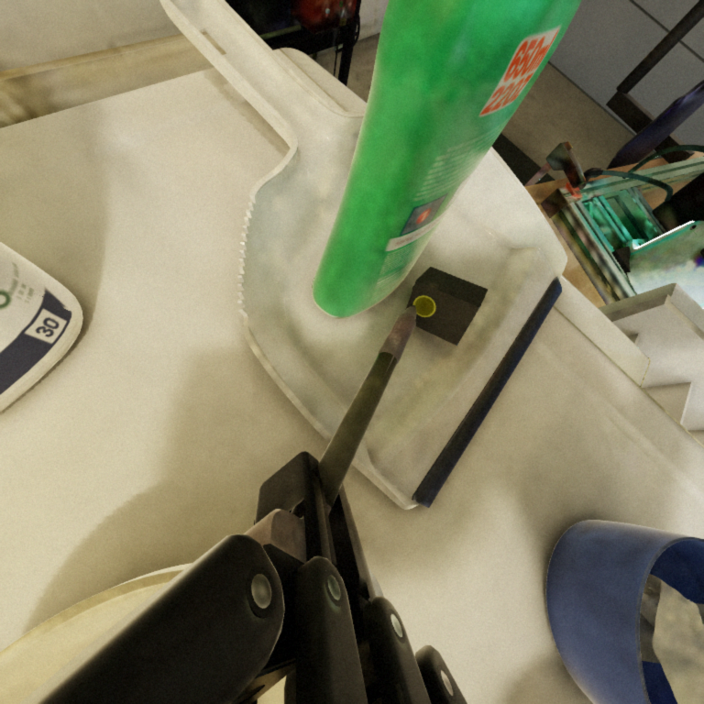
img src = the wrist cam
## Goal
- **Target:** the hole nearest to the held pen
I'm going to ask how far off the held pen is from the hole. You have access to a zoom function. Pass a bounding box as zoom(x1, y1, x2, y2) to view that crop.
zoom(360, 260, 460, 360)
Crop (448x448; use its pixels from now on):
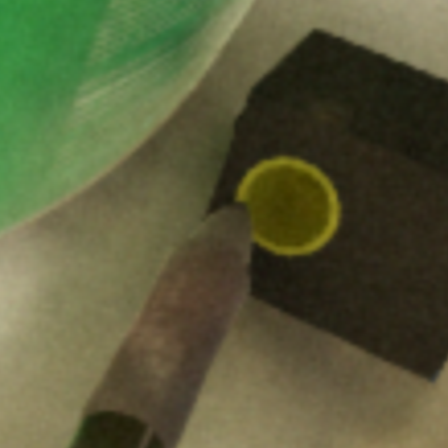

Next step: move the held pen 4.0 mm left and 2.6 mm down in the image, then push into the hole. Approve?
No. That move goes the wrong way. Swing the held pen's tail end 6 degrees left and 7 degrees up in the image, pivoting on its leading end. Move the held pen 4.0 mm right and 2.6 mm down in the image. Then guide it straight in.

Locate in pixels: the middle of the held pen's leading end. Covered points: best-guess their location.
(239, 208)

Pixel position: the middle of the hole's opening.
(286, 207)

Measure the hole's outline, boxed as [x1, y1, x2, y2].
[243, 165, 331, 248]

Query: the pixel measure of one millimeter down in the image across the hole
6.6

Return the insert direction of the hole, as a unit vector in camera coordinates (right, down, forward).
[0.52, -0.52, 0.68]

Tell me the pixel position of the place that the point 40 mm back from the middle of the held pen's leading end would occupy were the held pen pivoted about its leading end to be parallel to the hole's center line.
(111, 353)

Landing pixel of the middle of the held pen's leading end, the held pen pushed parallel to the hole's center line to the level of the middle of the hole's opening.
(261, 183)
